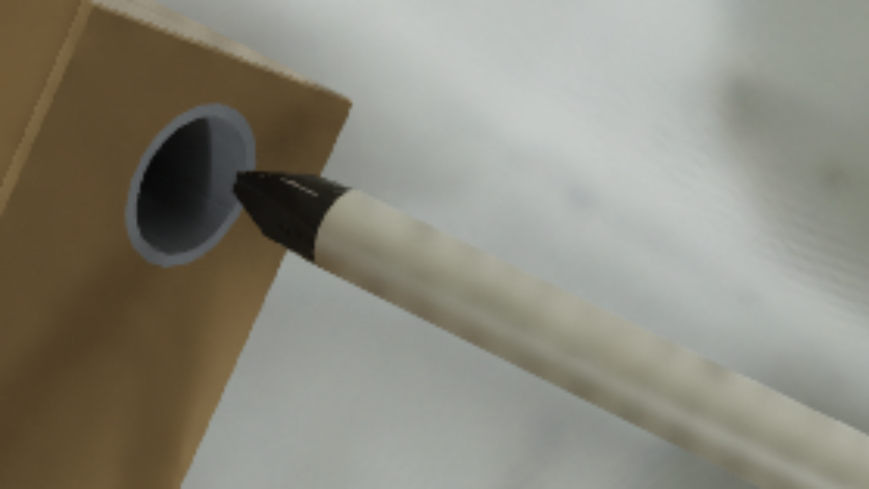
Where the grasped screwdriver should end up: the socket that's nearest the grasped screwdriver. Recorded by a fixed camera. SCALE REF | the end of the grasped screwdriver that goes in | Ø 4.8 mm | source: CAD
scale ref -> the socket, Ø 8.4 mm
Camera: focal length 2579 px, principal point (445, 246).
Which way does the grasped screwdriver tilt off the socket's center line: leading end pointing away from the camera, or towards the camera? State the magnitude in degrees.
towards, 10.5°
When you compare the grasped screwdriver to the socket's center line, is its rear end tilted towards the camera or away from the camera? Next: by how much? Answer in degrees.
away, 10.5°
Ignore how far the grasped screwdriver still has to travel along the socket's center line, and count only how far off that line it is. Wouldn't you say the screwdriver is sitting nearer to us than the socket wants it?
No
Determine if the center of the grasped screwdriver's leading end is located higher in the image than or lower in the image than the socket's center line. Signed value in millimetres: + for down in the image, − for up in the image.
-1.6
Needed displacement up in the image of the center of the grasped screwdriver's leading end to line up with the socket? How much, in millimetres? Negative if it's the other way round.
-1.6
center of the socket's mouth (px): (192, 185)
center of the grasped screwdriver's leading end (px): (239, 180)
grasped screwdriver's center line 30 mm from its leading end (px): (698, 407)
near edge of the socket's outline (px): (148, 162)
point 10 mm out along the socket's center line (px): (316, 254)
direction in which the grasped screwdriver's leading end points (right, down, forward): [-0.82, -0.40, 0.40]
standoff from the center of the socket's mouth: 2.0 mm
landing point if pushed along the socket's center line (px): (215, 167)
